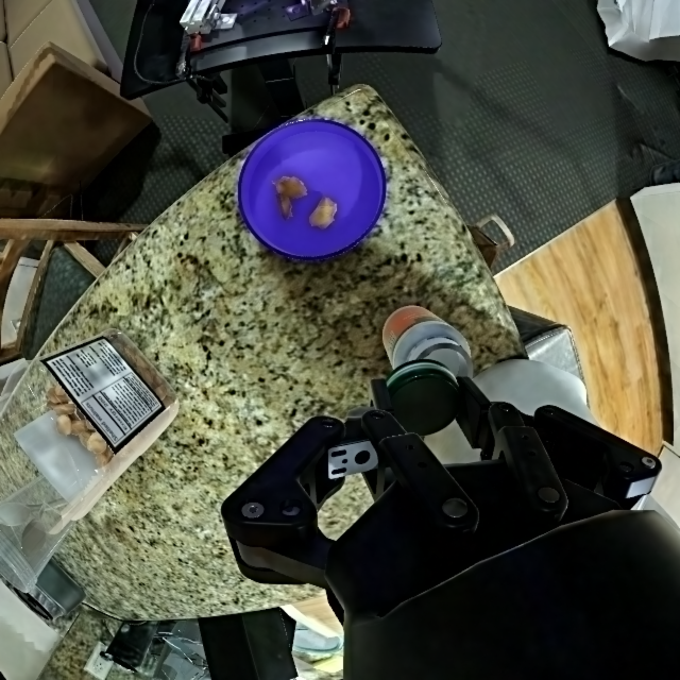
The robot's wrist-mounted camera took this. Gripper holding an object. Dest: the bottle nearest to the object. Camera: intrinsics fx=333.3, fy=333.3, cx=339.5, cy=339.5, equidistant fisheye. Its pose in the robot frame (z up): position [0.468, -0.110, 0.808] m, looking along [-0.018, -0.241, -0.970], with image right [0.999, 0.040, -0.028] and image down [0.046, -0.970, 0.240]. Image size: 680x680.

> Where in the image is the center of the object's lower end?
[418, 391]

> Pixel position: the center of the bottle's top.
[442, 374]

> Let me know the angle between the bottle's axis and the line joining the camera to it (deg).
25

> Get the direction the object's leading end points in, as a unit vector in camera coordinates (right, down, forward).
[0.02, -0.46, 0.89]

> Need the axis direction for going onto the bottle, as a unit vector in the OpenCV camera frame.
[0.03, -0.24, 0.97]

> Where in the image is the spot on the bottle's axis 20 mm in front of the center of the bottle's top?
[452, 387]

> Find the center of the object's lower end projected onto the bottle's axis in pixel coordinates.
[451, 386]

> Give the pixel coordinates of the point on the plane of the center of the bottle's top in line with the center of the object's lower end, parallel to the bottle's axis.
[412, 379]

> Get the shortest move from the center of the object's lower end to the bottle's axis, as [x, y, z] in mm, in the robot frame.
[17.1, 3.4, 0.0]

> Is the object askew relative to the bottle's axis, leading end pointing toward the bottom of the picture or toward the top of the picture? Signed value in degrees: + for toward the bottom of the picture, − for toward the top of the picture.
-14

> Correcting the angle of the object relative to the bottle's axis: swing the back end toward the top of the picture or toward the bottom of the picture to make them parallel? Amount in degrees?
14° up

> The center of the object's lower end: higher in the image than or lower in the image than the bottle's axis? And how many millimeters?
2.7 mm lower

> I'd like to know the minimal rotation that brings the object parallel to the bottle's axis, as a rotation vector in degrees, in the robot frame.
[-14, -1, 0]

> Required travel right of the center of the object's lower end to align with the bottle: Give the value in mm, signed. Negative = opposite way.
17.2

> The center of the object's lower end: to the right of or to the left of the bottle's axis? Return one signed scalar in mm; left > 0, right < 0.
17.2
